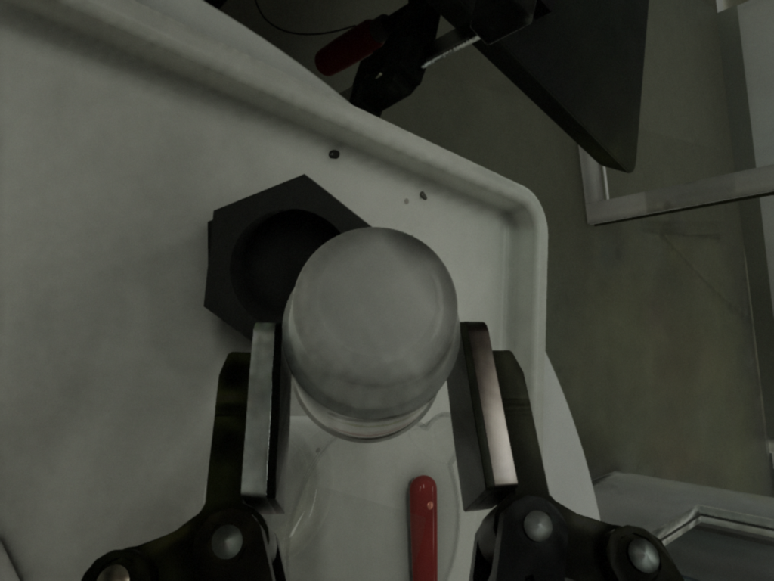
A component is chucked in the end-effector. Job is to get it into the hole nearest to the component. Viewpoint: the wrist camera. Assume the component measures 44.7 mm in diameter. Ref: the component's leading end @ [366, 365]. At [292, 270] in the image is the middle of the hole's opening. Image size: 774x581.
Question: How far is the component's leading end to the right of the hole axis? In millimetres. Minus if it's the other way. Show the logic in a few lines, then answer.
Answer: Leading end at [366, 365], hole at [292, 270]
Gap along the axis ≈ 43.9 mm
Pushed straight in, it lands at [365, 334]
Its miss has a component of 72.6 px right
Scale that way ≈ 2.69 px/mm
Offset = 72.6 / 2.69 = 27.0 mm
Final answer: +27.0
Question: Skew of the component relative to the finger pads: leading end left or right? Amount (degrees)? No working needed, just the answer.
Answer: right, 1°
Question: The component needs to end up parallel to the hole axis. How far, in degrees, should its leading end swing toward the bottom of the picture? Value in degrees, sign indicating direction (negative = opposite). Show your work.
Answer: Leading end at [366, 365]
50 mm back along its center line: [372, 325]
If it were straight, that would be at [367, 430]
The difference has a component of 98.8 px toward the top of the picture
At about 4.61 px/mm, that's 98.8 / 4.61 = 21.4 mm
Its tail end leans asin(21.4 / 50) = 25° that way, so its leading end points toward the bottom of the picture
Final answer: -25
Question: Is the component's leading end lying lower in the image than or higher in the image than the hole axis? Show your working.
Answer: Leading end at [366, 365], hole at [292, 270]
Gap along the axis ≈ 43.9 mm
Pushed straight in, it lands at [365, 334]
Its miss has a component of 63.6 px toward the bottom of the picture
Scale that way ≈ 2.65 px/mm
Offset = 63.6 / 2.65 = 24.0 mm
Final answer: lower
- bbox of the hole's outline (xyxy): [230, 209, 353, 330]
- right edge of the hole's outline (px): [353, 270]
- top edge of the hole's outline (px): [290, 208]
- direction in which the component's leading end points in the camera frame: [-0.06, 0.30, 0.95]
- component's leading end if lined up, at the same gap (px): [272, 286]
